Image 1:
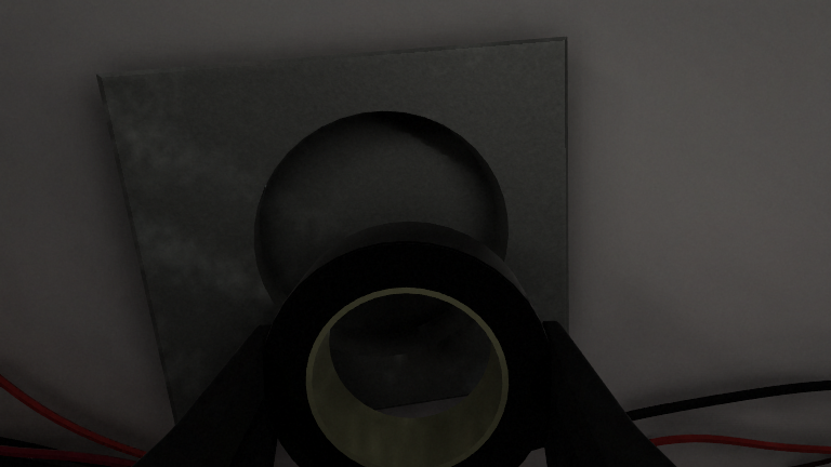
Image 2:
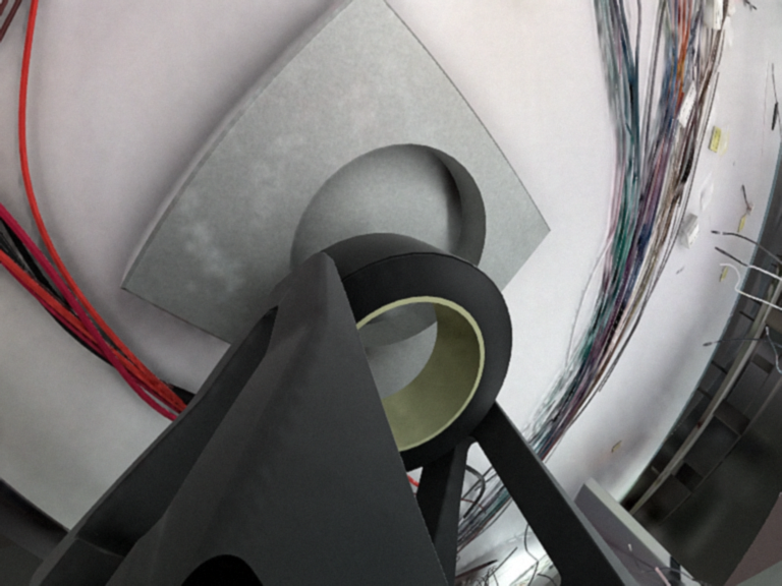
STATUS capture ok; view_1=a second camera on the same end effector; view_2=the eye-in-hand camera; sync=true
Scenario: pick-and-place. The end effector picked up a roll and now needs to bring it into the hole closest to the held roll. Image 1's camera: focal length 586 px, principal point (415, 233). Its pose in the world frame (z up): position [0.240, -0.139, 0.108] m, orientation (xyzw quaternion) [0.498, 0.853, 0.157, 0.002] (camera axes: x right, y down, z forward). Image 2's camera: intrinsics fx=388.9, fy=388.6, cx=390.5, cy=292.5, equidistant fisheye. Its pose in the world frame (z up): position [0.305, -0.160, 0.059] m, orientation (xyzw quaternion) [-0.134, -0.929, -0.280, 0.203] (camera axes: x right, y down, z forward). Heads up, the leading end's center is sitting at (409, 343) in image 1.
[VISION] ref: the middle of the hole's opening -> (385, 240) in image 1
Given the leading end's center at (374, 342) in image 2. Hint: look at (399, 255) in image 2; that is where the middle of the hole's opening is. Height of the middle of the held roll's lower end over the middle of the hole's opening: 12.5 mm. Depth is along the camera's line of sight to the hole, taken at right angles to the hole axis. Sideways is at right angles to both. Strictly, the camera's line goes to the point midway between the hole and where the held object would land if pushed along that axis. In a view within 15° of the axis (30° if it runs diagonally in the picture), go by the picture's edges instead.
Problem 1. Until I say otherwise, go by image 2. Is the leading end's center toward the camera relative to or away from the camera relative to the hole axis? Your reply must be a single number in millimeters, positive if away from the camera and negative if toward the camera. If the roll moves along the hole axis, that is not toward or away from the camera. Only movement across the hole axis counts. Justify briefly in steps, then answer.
Image 2: leading end at (374, 342), hole at (399, 255)
Image 1: leading end at (409, 343), hole at (385, 240)
Let g be the gap along the axis, d the offset away from image 2's camera, and s the offset to the right in image 2
s ≈ -20.8 mm
In image 2 it looks 9.4 mm out along the axis: 0.61 g + 0.78 d + 0.13 s = 9.4
In image 1 it looks -2.9 mm across the axis (right is positive): 0.92 d + 0.39 s = -2.9
Solving: g = 12.6 mm, d = 5.7 mm
Final answer: 5.7

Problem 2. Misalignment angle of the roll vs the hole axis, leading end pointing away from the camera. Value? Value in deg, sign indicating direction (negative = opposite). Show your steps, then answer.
Leading end at (374, 342)
20 mm back along its center line: (407, 381)
If it were straight, that would be at (412, 391)
The difference has a component of 9.8 px toward the camera
At about 2.78 px/mm, that's 9.8 / 2.78 = 3.5 mm
Its back end leans asin(3.5 / 20) = 10° that way, so its leading end points away from the camera
Final answer: 10

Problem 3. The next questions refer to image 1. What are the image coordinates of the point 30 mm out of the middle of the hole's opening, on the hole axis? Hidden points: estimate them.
(401, 285)

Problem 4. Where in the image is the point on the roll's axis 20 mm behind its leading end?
(407, 382)

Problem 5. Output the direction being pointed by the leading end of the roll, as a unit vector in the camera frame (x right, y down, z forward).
[0.02, -0.20, 0.98]

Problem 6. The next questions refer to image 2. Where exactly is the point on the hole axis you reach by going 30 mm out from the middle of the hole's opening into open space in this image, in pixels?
(463, 309)

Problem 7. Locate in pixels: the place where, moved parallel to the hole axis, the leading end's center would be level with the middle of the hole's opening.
(355, 317)

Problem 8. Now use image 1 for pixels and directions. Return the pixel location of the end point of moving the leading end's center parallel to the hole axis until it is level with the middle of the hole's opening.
(402, 321)
